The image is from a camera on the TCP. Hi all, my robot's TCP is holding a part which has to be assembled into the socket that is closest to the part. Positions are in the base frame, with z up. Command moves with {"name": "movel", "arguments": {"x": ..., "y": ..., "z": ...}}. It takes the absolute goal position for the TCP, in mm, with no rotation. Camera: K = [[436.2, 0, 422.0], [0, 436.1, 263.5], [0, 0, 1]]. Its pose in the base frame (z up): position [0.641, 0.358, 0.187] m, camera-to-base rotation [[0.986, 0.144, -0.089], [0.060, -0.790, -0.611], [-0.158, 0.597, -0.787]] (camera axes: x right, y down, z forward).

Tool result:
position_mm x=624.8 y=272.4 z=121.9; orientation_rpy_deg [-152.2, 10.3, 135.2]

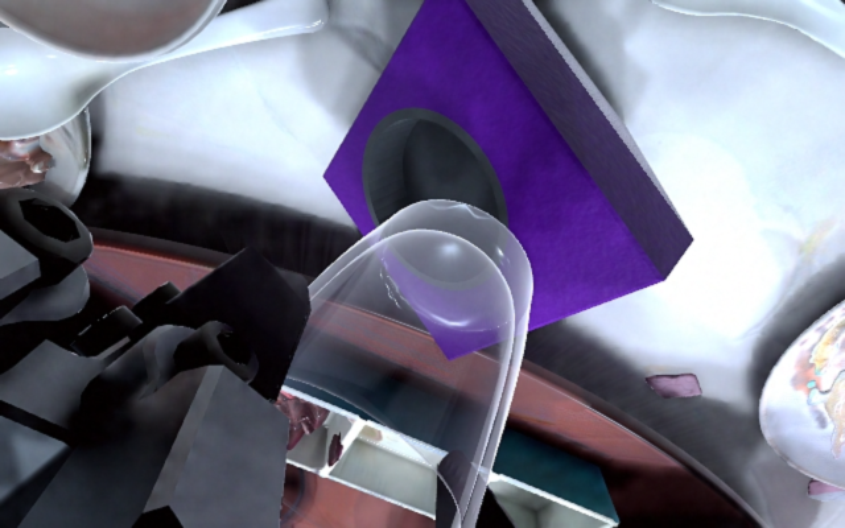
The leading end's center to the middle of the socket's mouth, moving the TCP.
{"name": "movel", "arguments": {"x": 613.5, "y": 284.2, "z": 105.4}}
